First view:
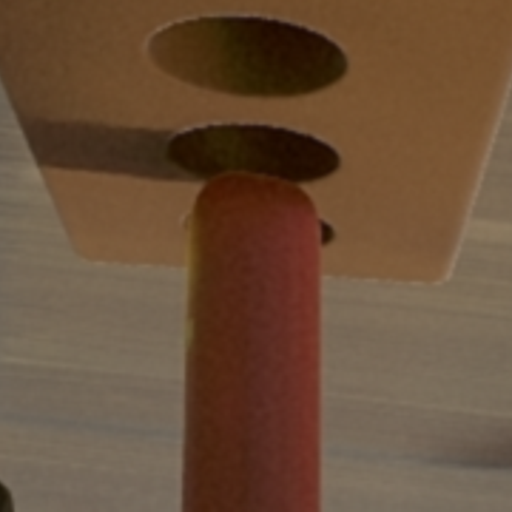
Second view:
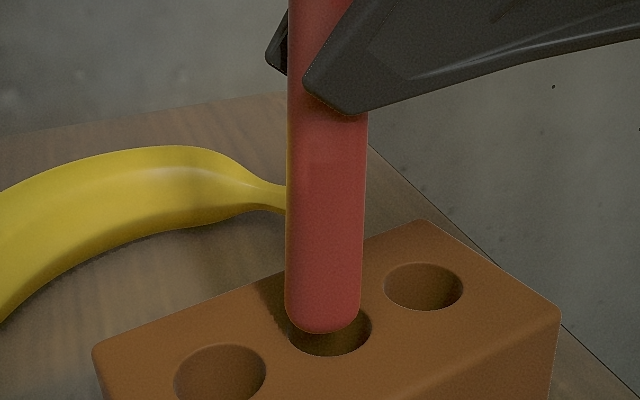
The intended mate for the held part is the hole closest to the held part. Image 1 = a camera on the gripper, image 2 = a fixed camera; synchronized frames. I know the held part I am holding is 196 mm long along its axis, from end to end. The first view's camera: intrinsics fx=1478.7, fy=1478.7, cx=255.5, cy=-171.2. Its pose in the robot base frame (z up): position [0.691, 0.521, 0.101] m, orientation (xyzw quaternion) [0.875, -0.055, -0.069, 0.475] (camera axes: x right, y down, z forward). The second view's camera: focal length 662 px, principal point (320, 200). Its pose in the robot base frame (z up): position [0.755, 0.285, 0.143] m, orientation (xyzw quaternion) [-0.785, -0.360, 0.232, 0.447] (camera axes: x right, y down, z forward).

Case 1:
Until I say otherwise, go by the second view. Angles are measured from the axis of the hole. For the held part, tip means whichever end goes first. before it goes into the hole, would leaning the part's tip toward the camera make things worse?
yes

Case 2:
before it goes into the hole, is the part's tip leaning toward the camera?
yes

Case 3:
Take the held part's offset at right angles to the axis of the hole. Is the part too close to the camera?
Yes.

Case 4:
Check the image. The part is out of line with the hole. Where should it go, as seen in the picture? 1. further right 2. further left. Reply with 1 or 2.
1

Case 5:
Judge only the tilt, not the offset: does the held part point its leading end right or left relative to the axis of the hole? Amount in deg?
Left, 2°

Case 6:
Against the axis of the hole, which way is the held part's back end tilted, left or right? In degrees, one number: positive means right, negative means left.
2

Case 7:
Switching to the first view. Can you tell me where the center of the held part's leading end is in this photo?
(254, 181)

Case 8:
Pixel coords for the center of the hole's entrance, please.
(252, 156)

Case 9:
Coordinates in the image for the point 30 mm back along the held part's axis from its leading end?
(229, 453)

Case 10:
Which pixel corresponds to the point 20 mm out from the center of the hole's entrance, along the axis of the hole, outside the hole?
(239, 332)

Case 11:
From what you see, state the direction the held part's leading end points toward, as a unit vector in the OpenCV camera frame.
[0.09, -0.80, 0.59]

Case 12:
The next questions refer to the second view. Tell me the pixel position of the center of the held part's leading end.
(321, 323)

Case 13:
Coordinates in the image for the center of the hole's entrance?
(328, 326)

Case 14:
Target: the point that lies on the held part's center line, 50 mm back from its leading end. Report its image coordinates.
(321, 118)

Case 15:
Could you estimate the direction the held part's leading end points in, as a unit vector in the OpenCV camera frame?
[0.00, 0.89, 0.45]

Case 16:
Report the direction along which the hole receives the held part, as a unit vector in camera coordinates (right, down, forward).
[0.04, 0.87, 0.49]

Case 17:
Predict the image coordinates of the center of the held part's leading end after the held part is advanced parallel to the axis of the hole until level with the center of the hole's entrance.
(321, 330)

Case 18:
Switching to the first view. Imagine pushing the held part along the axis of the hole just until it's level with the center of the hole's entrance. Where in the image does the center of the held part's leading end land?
(255, 162)

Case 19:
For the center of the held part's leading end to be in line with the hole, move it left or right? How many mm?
Left, 0.5 mm
